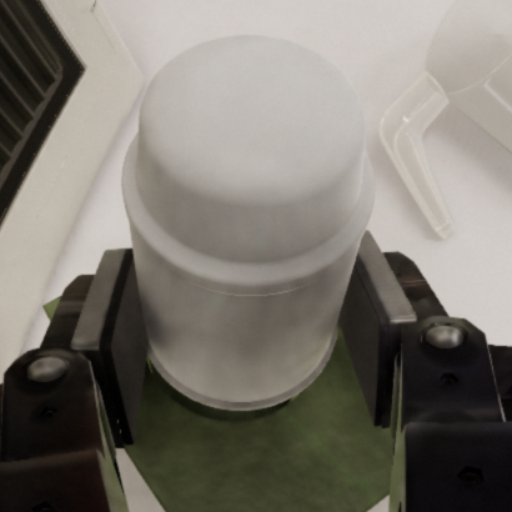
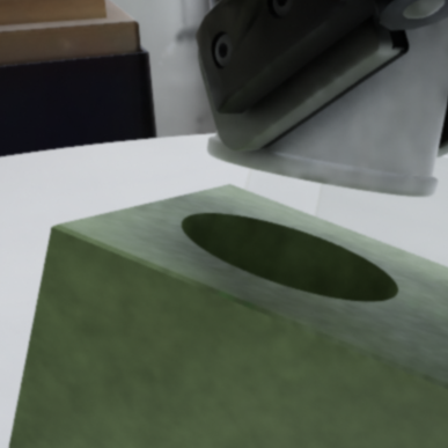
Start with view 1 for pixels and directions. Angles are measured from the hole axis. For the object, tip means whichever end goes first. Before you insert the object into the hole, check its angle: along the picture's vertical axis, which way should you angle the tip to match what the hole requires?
Up

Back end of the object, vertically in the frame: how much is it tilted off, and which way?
8°, up

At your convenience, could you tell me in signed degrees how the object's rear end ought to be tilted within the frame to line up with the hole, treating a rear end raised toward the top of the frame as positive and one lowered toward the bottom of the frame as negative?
-8°

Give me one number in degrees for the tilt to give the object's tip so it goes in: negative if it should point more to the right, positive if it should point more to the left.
+2°

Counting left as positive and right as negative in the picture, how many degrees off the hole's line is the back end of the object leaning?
2°
